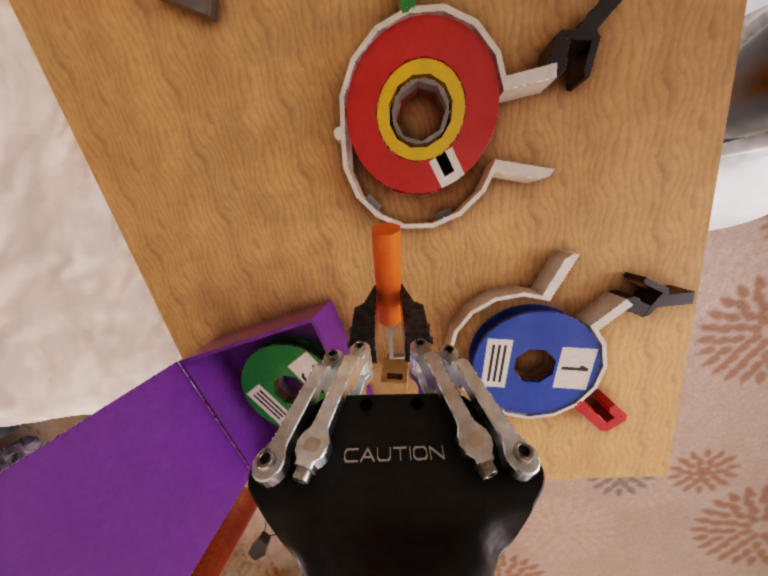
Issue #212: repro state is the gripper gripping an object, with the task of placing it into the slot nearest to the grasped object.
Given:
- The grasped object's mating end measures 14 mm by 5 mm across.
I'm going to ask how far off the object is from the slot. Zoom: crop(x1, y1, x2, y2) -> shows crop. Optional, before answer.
crop(340, 300, 440, 400)
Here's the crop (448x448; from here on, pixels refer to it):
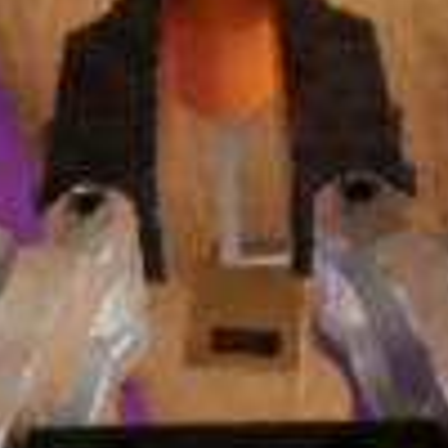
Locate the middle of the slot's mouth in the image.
[244, 342]
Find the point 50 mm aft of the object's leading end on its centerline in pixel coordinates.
[251, 81]
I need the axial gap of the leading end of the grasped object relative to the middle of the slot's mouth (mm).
25.7 mm
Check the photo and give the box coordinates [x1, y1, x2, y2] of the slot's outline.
[207, 326, 281, 357]
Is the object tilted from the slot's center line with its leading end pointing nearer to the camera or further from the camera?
further
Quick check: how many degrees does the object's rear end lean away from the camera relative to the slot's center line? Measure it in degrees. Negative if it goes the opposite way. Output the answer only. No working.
-2
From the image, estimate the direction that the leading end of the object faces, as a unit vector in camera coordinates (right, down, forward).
[0.05, 0.79, 0.62]
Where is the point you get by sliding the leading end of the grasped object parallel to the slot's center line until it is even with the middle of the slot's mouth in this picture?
[257, 329]
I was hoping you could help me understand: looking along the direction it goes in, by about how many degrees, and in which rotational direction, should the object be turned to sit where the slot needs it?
8° clockwise
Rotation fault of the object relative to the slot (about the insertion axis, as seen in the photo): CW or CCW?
CCW
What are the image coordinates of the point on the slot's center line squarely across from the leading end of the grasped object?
[240, 267]
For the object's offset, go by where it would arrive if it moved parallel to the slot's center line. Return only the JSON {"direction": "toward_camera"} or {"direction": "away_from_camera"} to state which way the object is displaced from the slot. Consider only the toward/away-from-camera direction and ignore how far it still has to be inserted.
{"direction": "away_from_camera"}
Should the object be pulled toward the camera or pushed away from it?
pulled
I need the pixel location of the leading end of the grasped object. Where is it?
[254, 254]
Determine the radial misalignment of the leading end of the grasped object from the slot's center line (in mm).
4.1 mm
